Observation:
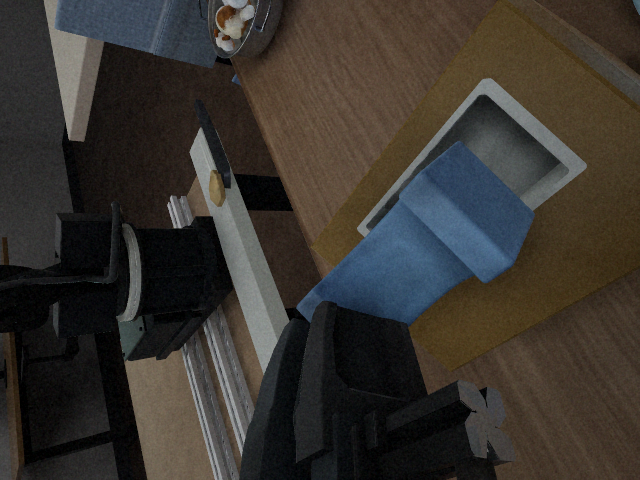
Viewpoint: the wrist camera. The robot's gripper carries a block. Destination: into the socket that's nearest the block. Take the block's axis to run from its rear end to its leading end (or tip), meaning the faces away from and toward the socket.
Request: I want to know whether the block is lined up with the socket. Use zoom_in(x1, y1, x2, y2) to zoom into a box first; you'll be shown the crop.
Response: zoom_in(270, 60, 640, 430)
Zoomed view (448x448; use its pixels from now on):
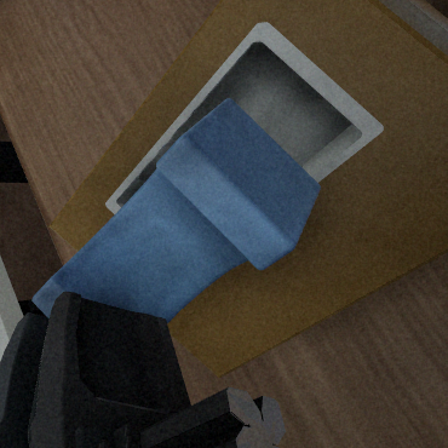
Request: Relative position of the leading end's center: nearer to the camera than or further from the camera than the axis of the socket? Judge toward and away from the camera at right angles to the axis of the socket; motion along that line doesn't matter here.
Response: further
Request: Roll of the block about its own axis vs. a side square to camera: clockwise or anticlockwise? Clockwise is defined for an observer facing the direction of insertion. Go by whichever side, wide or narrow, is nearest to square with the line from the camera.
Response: clockwise
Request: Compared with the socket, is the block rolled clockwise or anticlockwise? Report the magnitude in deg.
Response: 1.0 degrees clockwise
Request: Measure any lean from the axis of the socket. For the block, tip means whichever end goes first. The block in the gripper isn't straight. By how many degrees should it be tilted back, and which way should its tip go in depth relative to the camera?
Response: 4.9°, tip toward the camera
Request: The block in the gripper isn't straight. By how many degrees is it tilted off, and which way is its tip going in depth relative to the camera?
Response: 4.9°, tip away from the camera
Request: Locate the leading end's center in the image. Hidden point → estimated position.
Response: (187, 221)
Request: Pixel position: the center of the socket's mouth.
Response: (219, 173)
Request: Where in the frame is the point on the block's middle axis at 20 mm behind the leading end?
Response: (161, 257)
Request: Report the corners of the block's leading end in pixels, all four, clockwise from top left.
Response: (229, 95), (327, 183), (155, 317), (84, 250)
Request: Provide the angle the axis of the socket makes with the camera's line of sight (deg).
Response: 29.7
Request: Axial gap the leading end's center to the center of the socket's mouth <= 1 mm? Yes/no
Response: no
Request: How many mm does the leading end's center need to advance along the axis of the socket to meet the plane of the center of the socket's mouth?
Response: 21 mm
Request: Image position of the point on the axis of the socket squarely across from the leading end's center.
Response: (196, 208)
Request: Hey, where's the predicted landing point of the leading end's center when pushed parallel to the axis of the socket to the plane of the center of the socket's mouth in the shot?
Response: (211, 185)
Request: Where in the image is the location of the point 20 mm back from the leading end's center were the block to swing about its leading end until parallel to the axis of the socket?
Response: (159, 263)
